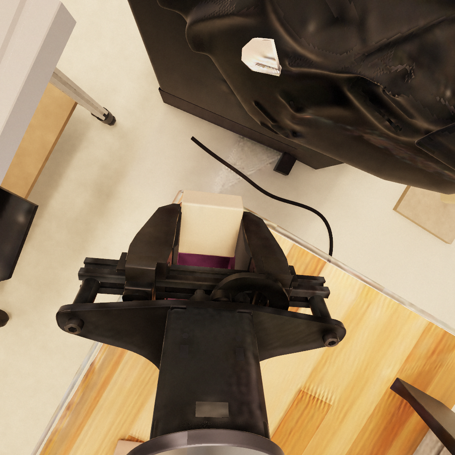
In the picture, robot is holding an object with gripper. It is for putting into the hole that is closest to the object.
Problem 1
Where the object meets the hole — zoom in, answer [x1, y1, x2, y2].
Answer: [160, 180, 290, 310]
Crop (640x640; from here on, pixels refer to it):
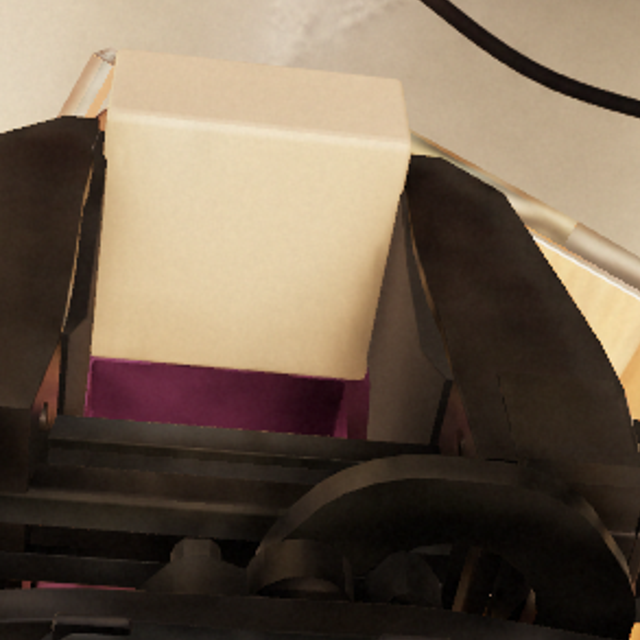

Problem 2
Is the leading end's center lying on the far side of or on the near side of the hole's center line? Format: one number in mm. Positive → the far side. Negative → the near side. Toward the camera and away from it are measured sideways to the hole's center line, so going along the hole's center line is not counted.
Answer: 0.3
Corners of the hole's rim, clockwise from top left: (92, 359), (345, 381), (348, 477), (79, 456)

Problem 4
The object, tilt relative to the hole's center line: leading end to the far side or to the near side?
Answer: Near side

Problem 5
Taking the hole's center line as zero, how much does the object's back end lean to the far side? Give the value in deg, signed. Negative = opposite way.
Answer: 7

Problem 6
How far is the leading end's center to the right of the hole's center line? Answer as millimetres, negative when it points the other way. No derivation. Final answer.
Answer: -0.1

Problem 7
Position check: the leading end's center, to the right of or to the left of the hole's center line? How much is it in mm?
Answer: 0.1 mm left
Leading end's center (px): (228, 332)
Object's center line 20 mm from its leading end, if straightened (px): (247, 196)
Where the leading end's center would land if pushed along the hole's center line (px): (216, 414)
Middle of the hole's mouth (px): (217, 417)

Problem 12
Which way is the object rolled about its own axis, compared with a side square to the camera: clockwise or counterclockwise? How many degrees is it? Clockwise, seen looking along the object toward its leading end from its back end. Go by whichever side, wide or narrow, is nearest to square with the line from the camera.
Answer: 4° counterclockwise
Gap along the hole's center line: 13.9 mm
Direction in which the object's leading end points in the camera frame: [-0.15, 0.82, 0.55]
